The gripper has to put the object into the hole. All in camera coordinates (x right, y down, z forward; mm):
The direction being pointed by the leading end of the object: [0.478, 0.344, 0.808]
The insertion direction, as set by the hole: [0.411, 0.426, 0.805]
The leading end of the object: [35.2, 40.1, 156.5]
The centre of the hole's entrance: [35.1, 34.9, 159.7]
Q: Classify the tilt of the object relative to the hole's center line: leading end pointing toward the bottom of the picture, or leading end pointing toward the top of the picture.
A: Up

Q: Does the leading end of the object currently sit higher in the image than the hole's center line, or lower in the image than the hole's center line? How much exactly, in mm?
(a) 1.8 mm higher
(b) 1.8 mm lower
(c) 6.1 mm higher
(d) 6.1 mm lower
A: d

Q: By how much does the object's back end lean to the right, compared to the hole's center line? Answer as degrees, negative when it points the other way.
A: -4
